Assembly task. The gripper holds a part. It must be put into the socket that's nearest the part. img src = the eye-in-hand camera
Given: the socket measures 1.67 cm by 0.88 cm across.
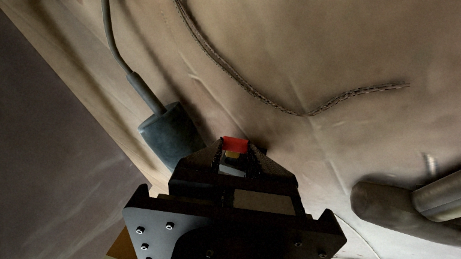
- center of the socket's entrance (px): (231, 161)
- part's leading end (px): (232, 155)
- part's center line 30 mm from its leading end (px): (235, 141)
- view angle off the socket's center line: 31 deg
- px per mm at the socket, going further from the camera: 0.7
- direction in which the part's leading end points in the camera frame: [-0.11, 0.59, 0.80]
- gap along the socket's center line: 11 mm
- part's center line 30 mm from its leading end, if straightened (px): (232, 139)
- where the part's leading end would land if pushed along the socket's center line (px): (231, 160)
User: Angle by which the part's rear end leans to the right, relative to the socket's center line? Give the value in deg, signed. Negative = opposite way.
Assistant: 6
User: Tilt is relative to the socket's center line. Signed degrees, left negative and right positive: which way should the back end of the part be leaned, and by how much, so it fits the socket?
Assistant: -6°
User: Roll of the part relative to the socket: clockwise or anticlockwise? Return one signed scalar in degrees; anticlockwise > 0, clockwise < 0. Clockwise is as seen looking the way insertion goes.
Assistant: 12
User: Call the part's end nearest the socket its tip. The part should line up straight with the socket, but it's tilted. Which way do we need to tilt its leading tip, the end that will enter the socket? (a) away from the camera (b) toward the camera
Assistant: b
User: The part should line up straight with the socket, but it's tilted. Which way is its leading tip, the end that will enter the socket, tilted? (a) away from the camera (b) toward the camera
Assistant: a
